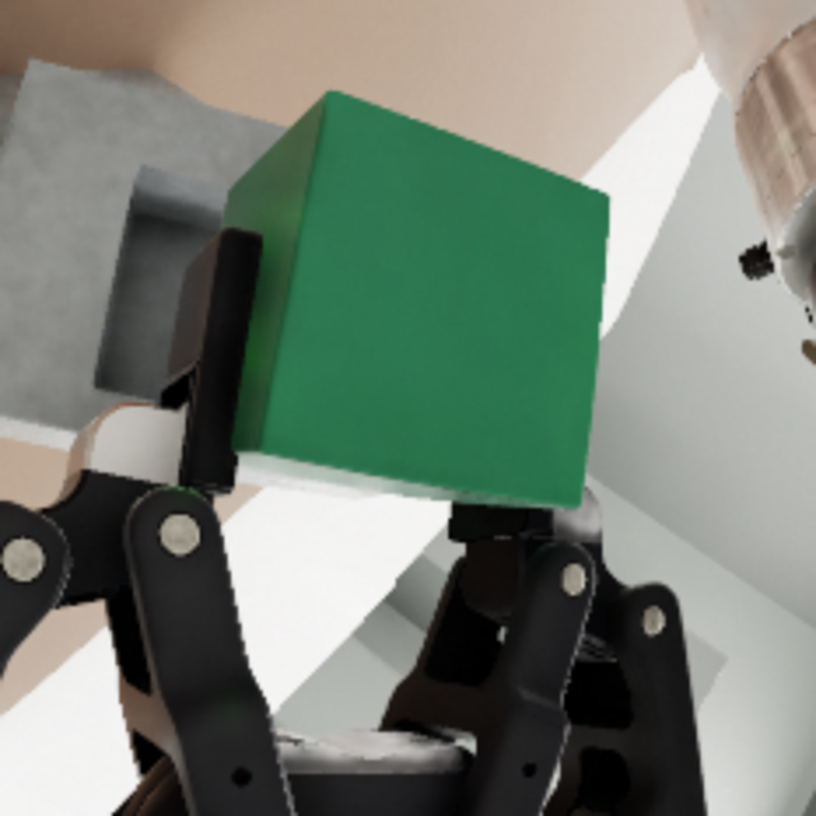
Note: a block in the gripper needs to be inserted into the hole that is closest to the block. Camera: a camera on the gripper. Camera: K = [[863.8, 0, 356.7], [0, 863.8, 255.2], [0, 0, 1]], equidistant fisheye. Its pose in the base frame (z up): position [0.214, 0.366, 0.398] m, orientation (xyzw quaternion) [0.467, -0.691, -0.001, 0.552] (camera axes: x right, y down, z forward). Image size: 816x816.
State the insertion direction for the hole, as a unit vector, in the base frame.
[-0.88, -0.02, -0.47]

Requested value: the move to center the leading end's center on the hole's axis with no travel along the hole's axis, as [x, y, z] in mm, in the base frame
[9.3, -3.6, -17.3]

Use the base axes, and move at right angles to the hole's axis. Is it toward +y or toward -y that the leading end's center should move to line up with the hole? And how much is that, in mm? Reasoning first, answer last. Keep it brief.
Move to the right ≈ -11.3 mm, along [-0.32, -0.71, 0.63]
Move toward the bottom of the picture ≈ -16.5 mm, along [-0.35, 0.71, 0.62]
y: -11.3 × -0.71 + -16.5 × 0.71 = -3.7 mm
Answer: -y, 3.7 mm

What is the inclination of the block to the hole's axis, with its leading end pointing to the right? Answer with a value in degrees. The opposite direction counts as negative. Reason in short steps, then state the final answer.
Leading end at [326, 347]
30 mm back along its center line: [401, 325]
If it were straight, that would be at [395, 304]
The difference has a component of 5.7 px to the right
At about 6.06 px/mm, that's 5.7 / 6.06 = 0.9 mm
Its tail end leans asin(0.9 / 30) = 2° that way, so its leading end points to the left
Answer: -2

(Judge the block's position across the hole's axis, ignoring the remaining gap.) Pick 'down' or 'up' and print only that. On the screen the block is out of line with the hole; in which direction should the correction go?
up

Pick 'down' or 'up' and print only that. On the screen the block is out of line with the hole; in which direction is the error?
down

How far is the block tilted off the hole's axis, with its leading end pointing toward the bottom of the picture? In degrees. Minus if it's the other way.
-6

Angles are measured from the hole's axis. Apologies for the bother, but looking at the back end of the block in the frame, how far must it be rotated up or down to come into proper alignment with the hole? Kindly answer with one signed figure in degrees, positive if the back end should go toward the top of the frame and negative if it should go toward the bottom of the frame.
+6°

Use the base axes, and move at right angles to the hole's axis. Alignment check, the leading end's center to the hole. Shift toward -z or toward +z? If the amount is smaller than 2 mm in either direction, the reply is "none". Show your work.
Move to the right ≈ -11.3 mm, along [-0.32, -0.71, 0.63]
Move toward the bottom of the picture ≈ -16.5 mm, along [-0.35, 0.71, 0.62]
z: -11.3 × 0.63 + -16.5 × 0.62 = -17.3 mm
Answer: -z

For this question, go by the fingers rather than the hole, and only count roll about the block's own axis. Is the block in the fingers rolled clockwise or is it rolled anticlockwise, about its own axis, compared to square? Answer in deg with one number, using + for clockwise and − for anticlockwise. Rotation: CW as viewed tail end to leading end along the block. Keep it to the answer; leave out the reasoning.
1

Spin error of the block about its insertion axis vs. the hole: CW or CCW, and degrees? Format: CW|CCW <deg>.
CW 2

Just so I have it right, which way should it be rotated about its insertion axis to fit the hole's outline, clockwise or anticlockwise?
Anticlockwise

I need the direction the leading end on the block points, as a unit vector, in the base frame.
[-0.83, -0.07, -0.55]
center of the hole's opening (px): [229, 297]
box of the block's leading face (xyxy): [171, 187, 457, 500]
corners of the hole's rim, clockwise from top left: [138, 164], [350, 218], [326, 433], [92, 388]
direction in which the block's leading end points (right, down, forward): [-0.41, 0.21, 0.89]
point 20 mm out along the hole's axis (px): [255, 269]
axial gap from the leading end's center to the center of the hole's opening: 29.1 mm
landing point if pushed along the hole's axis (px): [278, 377]
